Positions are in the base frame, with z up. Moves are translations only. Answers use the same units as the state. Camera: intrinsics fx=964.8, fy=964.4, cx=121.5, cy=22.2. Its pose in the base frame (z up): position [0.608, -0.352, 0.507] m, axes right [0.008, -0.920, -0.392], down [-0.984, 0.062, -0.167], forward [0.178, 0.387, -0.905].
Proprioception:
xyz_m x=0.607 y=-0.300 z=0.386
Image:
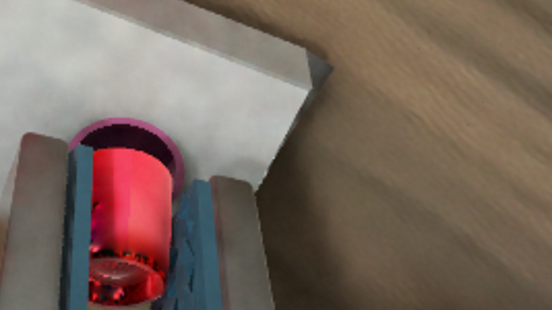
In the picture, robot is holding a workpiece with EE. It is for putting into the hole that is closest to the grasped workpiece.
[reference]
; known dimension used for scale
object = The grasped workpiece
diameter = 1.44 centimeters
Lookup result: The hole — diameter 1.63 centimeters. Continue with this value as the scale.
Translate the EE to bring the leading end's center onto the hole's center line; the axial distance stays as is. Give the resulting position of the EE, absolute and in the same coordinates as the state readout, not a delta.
x=0.601 y=-0.298 z=0.382
